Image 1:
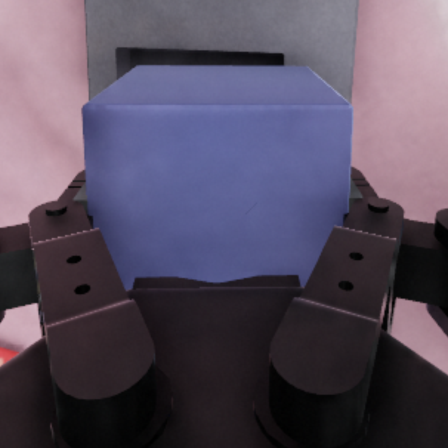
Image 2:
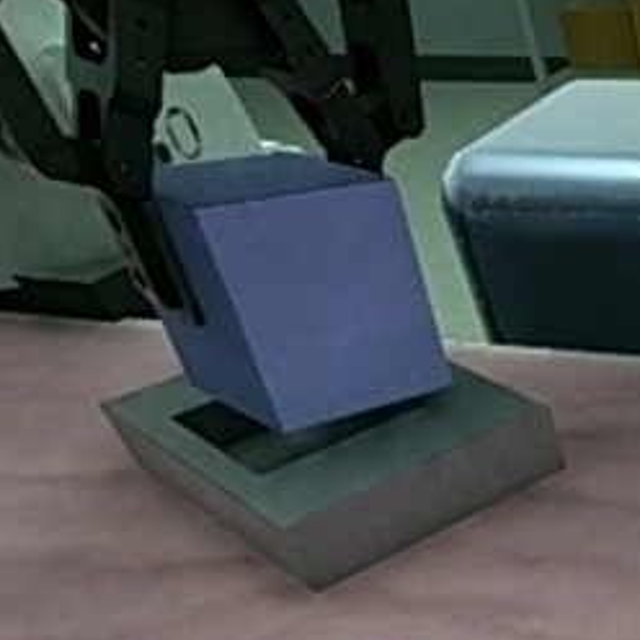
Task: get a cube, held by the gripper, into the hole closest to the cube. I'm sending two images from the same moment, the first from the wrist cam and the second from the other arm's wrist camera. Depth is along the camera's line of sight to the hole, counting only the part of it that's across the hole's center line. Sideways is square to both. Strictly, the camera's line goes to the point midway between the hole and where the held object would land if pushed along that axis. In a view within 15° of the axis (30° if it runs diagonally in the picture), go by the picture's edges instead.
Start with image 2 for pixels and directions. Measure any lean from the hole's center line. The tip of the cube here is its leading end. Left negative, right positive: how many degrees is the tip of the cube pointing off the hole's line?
-6°

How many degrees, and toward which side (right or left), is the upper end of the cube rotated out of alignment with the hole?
6° to the right

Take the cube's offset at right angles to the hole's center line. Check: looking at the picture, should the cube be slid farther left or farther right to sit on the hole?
Farther left

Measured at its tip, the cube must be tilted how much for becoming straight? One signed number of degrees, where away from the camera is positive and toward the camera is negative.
+4°

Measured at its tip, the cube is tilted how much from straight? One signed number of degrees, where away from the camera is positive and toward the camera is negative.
-4°
